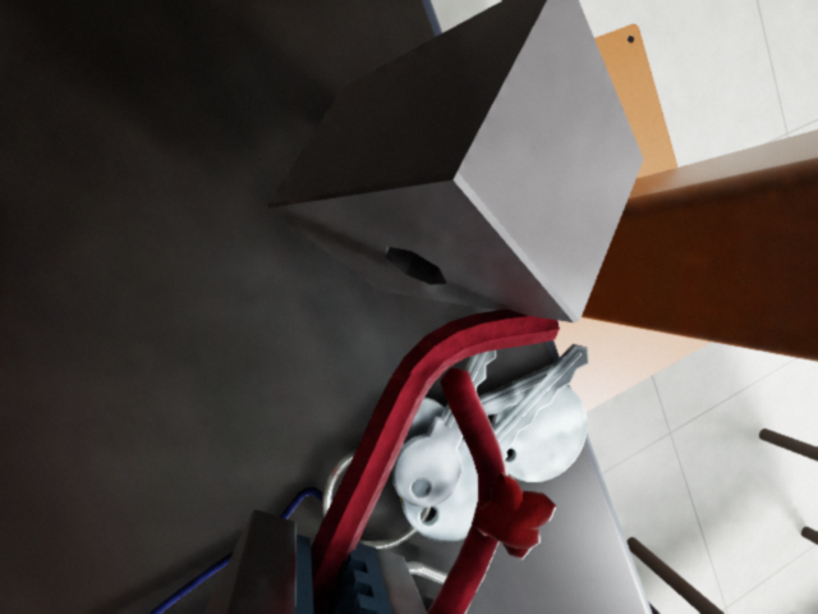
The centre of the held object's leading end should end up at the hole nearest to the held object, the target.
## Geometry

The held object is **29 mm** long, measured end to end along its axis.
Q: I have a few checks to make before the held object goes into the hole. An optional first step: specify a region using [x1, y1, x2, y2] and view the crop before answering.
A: [260, 164, 710, 614]
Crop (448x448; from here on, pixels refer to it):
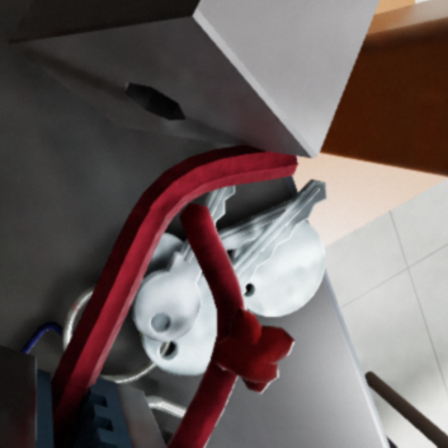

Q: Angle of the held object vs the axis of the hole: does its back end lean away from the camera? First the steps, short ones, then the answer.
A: Leading end at (160, 193)
20 mm back along its center line: (95, 330)
If it were straight, that would be at (92, 333)
The difference has a component of 3.4 px away from the camera
At about 1.83 px/mm, that's 3.4 / 1.83 = 1.9 mm
Its back end leans asin(1.9 / 20) = 5° that way, so its leading end points towards the camera
So: yes

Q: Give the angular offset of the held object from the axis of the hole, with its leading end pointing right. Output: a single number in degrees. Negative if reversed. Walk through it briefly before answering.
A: Leading end at (160, 193)
20 mm back along its center line: (95, 330)
If it were straight, that would be at (92, 333)
The difference has a component of 2.6 px right
At about 7.69 px/mm, that's 2.6 / 7.69 = 0.3 mm
Its back end leans asin(0.3 / 20) = 1° that way, so its leading end points left
So: -1

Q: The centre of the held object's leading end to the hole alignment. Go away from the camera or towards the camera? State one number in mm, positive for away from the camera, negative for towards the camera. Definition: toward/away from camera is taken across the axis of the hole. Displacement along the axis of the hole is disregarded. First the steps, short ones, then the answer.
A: Leading end at (160, 193), hole at (154, 102)
Gap along the axis ≈ 11.7 mm
Pushed straight in, it lands at (195, 121)
Its miss has a component of 1.8 px towards the camera
Scale that way ≈ 2.19 px/mm
Offset = 1.8 / 2.19 = 0.8 mm
So: 0.8
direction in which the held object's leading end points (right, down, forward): [0.43, -0.89, 0.14]
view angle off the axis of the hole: 72 degrees
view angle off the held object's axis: 88 degrees
